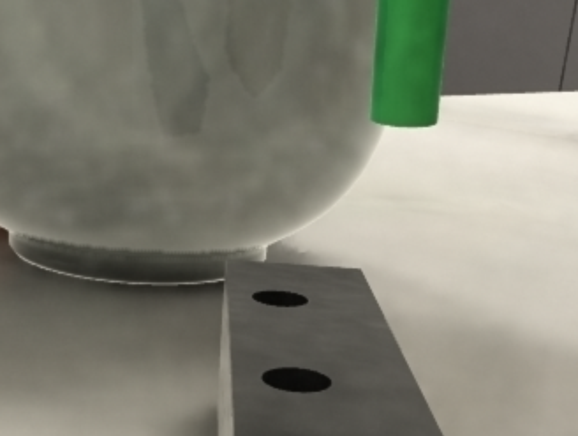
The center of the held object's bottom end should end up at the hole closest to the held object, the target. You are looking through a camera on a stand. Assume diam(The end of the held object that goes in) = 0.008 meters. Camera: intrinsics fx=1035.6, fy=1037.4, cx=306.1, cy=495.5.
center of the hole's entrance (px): (296, 379)
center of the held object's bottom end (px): (403, 120)
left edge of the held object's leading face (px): (369, 118)
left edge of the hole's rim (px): (261, 376)
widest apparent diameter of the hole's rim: 71 px
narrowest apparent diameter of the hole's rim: 25 px
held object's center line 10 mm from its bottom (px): (411, 28)
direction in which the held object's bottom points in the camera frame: [-0.04, 0.85, 0.53]
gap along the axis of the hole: 33.9 mm
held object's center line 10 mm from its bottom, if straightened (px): (414, 28)

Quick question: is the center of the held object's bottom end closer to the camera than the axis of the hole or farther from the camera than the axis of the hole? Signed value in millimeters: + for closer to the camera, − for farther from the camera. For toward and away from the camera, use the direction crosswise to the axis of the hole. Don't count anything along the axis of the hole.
0.3

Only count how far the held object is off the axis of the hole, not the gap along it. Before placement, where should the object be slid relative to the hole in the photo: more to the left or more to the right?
It should be slid more to the left.

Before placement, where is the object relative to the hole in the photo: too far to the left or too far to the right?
It's too far to the right.

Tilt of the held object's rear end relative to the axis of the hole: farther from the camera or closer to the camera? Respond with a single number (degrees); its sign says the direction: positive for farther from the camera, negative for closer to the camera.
-5

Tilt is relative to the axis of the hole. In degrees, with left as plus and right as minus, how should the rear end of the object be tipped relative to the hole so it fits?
-3°

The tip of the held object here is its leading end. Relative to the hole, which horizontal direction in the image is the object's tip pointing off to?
Right
